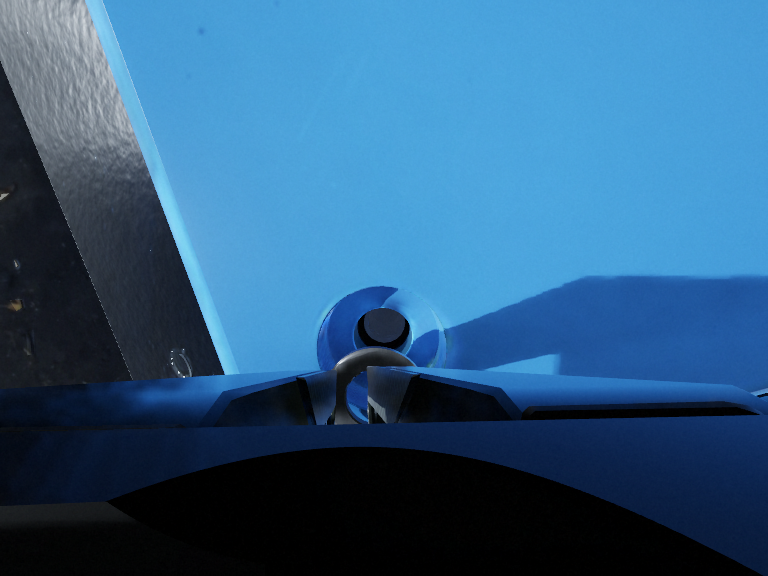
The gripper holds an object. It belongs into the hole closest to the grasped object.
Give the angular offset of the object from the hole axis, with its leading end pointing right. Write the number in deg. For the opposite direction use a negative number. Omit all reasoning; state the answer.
1
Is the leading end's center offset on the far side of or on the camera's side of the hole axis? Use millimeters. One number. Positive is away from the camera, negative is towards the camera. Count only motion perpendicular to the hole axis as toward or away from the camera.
11.5
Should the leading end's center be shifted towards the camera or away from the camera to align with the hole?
towards
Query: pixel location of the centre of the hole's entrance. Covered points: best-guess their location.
[381, 350]
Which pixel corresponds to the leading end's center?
[375, 395]
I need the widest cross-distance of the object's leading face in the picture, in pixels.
102 px
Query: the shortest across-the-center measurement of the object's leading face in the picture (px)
96 px
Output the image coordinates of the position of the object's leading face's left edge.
[325, 390]
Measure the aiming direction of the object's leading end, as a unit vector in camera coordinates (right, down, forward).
[0.03, -0.13, 0.99]
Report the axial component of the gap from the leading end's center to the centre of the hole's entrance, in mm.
6.5 mm
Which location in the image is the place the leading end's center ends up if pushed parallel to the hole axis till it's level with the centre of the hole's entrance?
[376, 385]
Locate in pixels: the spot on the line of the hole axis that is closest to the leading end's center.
[381, 357]
